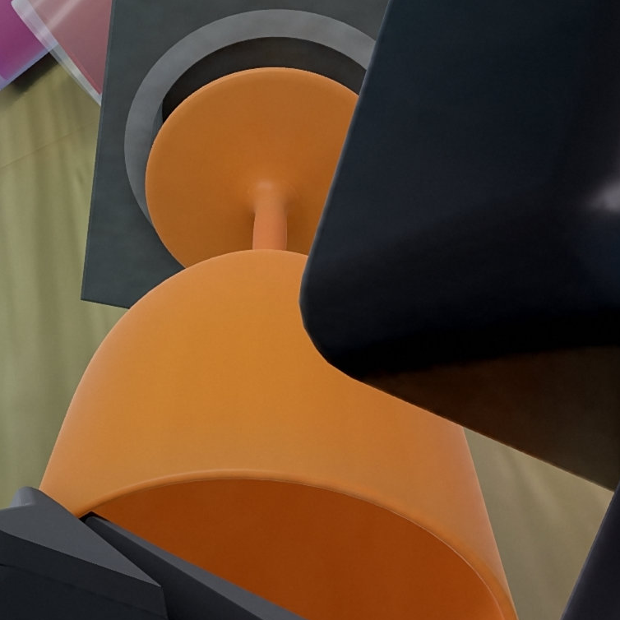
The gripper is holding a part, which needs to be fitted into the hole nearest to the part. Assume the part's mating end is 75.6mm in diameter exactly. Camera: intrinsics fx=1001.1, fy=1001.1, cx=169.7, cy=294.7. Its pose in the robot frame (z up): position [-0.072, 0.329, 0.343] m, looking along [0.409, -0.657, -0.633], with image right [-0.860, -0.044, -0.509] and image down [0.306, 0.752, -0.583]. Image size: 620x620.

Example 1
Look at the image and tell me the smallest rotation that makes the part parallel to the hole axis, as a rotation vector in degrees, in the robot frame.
[-2, 0, -2]
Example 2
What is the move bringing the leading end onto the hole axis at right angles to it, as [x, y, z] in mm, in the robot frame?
[-1.6, -0.7, 2.6]
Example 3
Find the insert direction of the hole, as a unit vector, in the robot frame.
[0.05, -0.97, -0.24]
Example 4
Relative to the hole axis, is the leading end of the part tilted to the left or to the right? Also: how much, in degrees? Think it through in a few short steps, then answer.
Leading end at (271, 188)
50 mm back along its center line: (268, 276)
If it were straight, that would be at (263, 283)
The difference has a component of 4.0 px to the right
At about 3.91 px/mm, that's 4.0 / 3.91 = 1.0 mm
Its back end leans asin(1.0 / 50) = 1° that way, so its leading end points to the left
So: Left, 1°
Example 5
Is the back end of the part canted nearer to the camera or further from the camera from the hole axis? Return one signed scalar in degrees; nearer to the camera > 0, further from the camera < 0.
2
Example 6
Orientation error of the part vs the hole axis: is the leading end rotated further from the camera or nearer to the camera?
Further
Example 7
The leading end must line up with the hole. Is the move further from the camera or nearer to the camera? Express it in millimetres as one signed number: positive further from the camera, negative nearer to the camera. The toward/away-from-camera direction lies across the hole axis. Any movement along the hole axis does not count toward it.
-3.1
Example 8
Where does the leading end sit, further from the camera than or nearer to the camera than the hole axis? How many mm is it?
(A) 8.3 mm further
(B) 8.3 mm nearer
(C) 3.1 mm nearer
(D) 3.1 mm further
D
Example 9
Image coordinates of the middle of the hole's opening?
(274, 158)
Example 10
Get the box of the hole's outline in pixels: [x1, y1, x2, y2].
[149, 37, 404, 264]
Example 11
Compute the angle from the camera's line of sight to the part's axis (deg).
27°
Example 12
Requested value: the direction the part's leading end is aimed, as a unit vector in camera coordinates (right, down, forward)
[0.10, -0.54, 0.84]
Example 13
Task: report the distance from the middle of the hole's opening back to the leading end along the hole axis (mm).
13.3 mm
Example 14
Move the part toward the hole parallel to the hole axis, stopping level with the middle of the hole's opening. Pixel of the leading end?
(273, 167)
